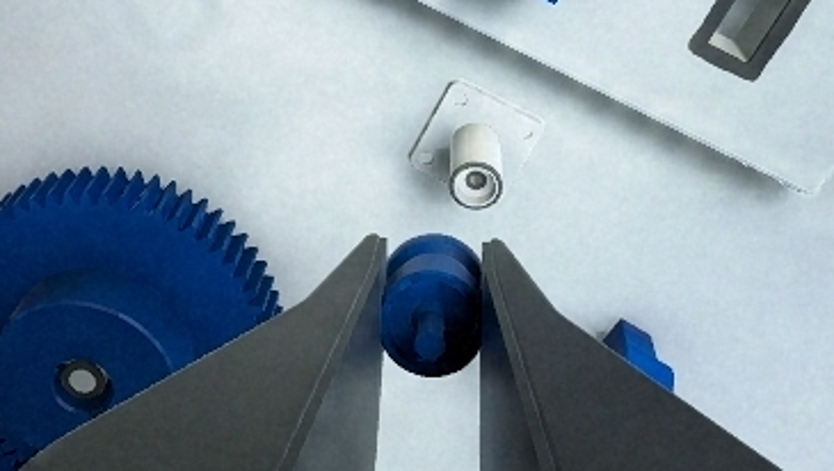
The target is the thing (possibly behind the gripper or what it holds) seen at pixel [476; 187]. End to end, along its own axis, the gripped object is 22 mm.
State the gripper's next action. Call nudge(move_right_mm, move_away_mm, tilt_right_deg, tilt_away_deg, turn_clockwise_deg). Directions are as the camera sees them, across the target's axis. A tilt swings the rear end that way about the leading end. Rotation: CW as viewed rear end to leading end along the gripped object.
nudge(5.7, -2.6, 0, 14, 0)
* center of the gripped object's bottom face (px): (434, 285)
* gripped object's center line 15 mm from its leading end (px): (431, 325)
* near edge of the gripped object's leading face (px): (435, 232)
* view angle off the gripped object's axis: 18.4 degrees
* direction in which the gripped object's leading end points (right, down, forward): [0.08, -0.06, 0.99]
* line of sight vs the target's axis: 27.9 degrees
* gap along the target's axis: 2.39 cm
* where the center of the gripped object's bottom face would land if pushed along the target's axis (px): (439, 200)
